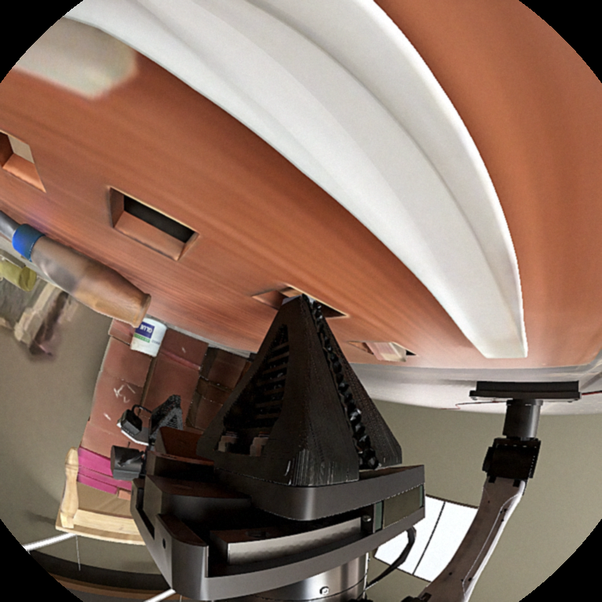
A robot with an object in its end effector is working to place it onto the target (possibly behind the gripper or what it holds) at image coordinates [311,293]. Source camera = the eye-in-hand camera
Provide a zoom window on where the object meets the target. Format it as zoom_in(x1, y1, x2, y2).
zoom_in(230, 210, 390, 370)
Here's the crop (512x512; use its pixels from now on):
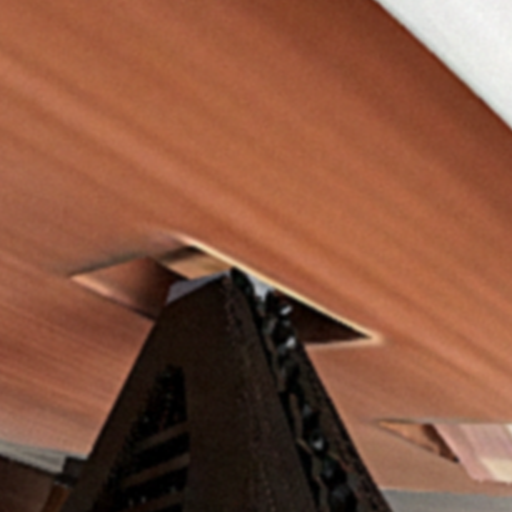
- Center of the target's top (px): (260, 267)
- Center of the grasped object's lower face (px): (224, 281)
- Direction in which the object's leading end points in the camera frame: [0.23, -0.90, 0.36]
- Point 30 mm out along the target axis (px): (209, 460)
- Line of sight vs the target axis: 69°
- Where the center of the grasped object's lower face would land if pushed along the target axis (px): (230, 258)
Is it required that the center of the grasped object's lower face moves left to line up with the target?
No
